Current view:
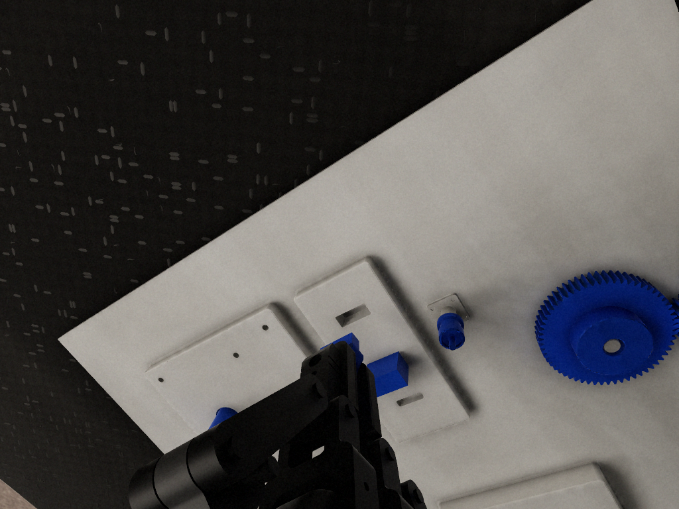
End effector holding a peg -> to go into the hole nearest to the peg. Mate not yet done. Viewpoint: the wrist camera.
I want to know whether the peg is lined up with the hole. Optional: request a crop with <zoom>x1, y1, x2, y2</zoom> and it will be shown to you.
<zoom>300, 260, 410, 370</zoom>
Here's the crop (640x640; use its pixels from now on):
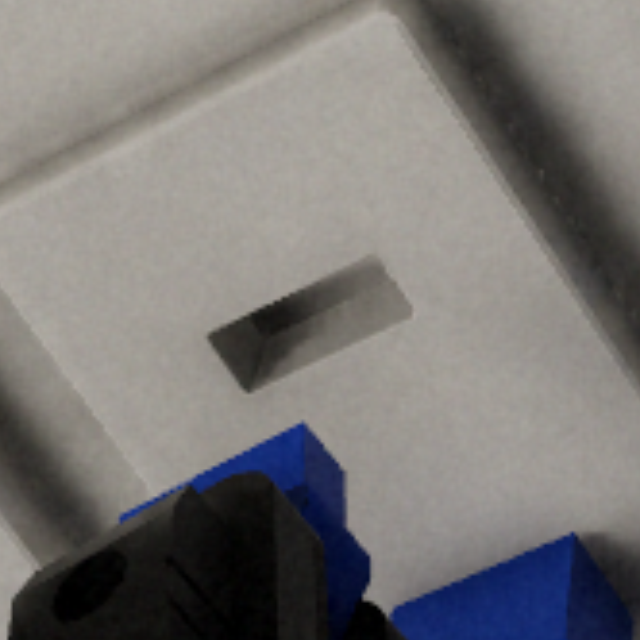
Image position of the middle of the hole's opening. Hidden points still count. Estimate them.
(310, 326)
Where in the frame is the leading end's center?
(231, 494)
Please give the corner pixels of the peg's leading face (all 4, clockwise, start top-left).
(118, 516), (303, 420), (345, 472), (161, 566)
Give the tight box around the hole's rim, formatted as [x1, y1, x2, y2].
[204, 254, 417, 395]
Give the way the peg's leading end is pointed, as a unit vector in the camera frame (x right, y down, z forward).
[0.03, -0.46, 0.89]
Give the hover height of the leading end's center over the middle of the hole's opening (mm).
34.6 mm
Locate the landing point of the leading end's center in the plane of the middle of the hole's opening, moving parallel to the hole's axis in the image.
(295, 281)
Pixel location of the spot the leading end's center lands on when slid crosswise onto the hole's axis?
(248, 544)
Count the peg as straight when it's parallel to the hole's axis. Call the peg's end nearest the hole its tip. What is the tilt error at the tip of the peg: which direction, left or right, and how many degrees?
Left, 9°
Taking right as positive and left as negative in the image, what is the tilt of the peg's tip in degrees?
-9°
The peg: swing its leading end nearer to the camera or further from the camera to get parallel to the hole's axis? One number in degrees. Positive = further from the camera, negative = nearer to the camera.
2
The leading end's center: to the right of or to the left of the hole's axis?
left
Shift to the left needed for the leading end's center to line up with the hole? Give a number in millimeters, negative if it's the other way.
-2.5
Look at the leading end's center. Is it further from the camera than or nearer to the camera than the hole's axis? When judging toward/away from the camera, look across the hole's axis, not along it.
nearer
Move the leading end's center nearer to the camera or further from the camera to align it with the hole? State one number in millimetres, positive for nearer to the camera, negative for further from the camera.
-4.3
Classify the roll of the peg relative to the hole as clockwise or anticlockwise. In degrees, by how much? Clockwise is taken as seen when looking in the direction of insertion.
0 degrees
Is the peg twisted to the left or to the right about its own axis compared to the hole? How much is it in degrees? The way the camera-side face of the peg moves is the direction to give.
0 degrees
